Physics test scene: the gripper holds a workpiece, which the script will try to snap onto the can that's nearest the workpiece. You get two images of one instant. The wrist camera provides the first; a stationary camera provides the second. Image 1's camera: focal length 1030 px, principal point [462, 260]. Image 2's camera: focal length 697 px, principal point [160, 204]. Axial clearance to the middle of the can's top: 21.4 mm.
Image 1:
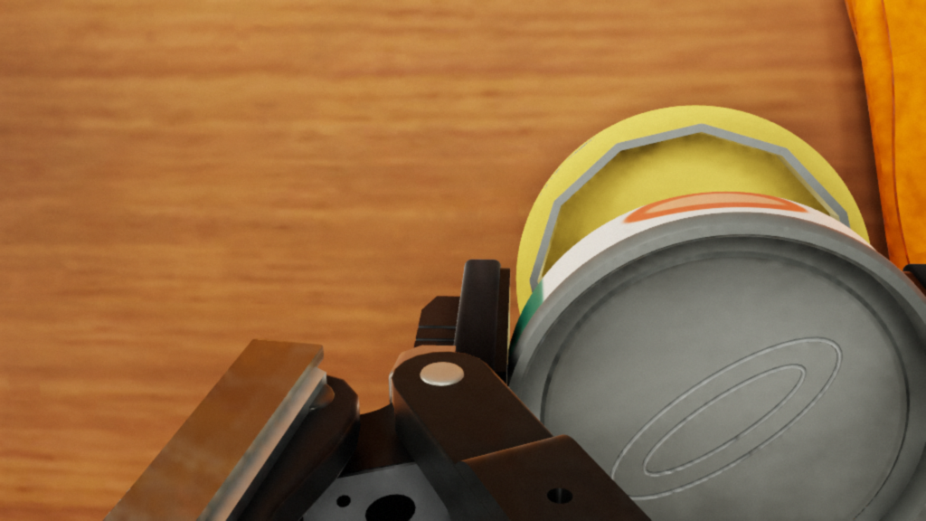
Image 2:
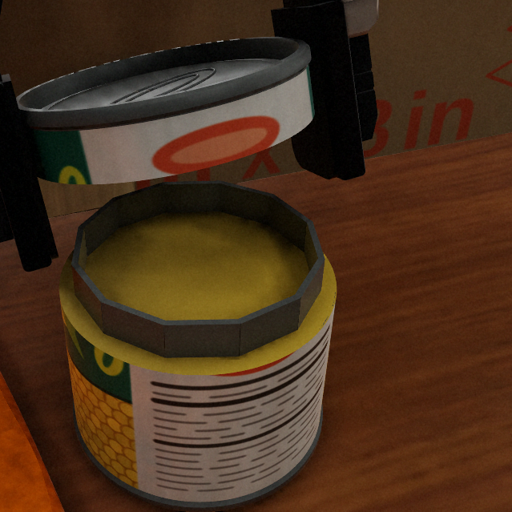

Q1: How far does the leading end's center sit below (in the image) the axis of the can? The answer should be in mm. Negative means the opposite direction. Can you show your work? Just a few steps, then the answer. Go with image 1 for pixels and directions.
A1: Leading end at [710, 389], can at [692, 288]
Gap along the axis ≈ 21.4 mm
Pushed straight on, it lands at [701, 360]
Its miss has a component of 71.9 px toward the bottom of the picture
Scale that way ≈ 5.75 px/mm
Offset = 71.9 / 5.75 = 12.5 mm
Answer: 12.5
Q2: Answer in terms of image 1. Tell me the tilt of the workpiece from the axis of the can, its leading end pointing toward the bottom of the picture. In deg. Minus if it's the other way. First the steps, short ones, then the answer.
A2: Leading end at [710, 389]
10 mm back along its center line: [722, 422]
If it were straight, that would be at [716, 405]
The difference has a component of 17.2 px toward the bottom of the picture
At about 6.86 px/mm, that's 17.2 / 6.86 = 2.5 mm
Its tail end leans asin(2.5 / 10) = 14° that way, so its leading end points toward the top of the picture
Answer: -14
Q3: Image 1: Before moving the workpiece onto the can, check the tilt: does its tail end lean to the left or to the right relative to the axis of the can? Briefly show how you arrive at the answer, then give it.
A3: Leading end at [710, 389]
10 mm back along its center line: [722, 422]
If it were straight, that would be at [716, 405]
The difference has a component of 7.2 px to the right
At about 7.21 px/mm, that's 7.2 / 7.21 = 1.0 mm
Its tail end leans asin(1.0 / 10) = 6° that way, so its leading end points to the left
Answer: right
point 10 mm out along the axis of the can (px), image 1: [696, 297]
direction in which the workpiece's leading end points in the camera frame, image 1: [0.06, -0.35, 0.93]
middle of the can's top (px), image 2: [196, 242]
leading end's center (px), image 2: [169, 133]
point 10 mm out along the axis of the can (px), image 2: [196, 204]
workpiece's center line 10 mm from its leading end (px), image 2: [161, 89]
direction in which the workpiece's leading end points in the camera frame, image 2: [0.19, 0.92, 0.33]
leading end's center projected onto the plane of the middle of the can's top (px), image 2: [171, 214]
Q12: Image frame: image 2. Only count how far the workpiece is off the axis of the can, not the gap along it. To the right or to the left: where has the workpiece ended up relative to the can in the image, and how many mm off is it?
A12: To the left, 5.5 mm
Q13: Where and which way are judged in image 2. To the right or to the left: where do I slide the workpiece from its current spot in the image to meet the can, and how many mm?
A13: To the right, 5.5 mm
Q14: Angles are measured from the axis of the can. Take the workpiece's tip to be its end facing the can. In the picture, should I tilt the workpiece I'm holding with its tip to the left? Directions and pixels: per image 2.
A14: Yes
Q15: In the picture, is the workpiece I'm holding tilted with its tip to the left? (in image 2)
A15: No
